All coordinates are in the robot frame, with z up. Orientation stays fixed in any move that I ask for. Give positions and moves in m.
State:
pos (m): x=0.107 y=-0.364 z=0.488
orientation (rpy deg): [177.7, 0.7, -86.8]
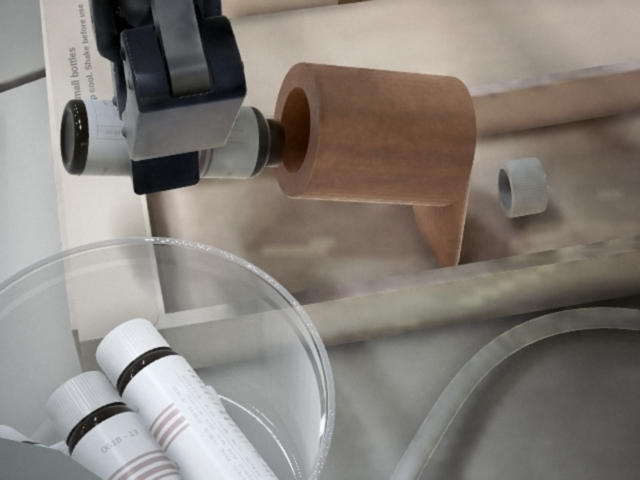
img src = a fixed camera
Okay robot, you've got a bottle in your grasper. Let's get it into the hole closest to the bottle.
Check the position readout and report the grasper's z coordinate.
0.488 m

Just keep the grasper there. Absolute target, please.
x=0.107 y=-0.364 z=0.488
